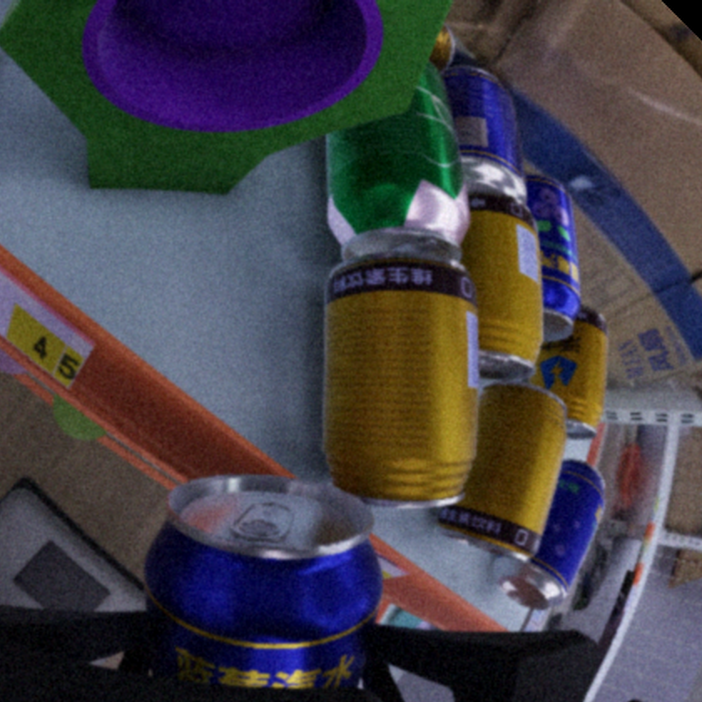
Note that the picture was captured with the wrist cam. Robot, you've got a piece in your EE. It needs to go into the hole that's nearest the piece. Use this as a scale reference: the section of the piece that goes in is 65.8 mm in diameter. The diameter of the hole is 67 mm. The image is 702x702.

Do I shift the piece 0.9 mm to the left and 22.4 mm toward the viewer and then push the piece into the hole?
No. Swing the piece's tail end 9.8 degrees to the right and 2.5 degrees toward the viewer, pivoting on its leading end. Then make that move, and guide it straight in.
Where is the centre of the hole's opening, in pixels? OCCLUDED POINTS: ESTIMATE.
(233, 53)
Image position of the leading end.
(270, 501)
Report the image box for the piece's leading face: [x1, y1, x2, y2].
[165, 473, 374, 547]
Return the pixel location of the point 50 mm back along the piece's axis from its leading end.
(257, 649)
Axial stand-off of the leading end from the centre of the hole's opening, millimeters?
116.4 mm
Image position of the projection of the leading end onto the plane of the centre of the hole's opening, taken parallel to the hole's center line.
(239, 103)
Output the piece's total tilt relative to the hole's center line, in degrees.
10.1 degrees
